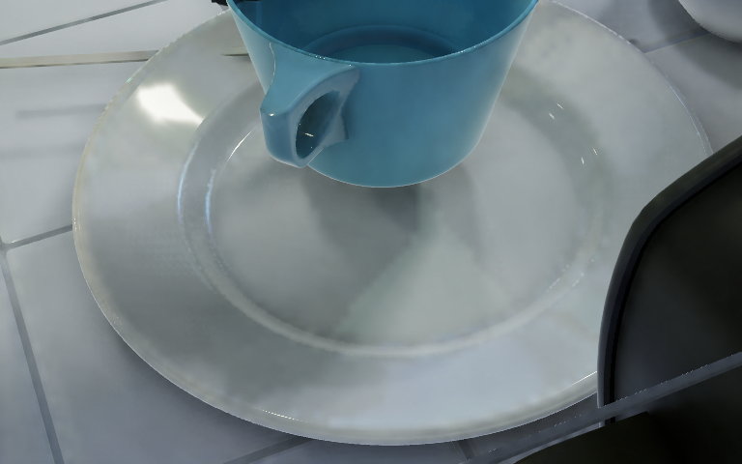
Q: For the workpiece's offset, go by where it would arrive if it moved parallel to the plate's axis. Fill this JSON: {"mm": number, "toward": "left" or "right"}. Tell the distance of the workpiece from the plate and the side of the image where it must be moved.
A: {"mm": 3, "toward": "right"}
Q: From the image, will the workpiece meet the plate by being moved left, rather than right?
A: No
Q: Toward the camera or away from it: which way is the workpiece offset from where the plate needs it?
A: Away
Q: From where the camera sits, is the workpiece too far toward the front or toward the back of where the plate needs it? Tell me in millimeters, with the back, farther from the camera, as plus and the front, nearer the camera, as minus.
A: +18 mm
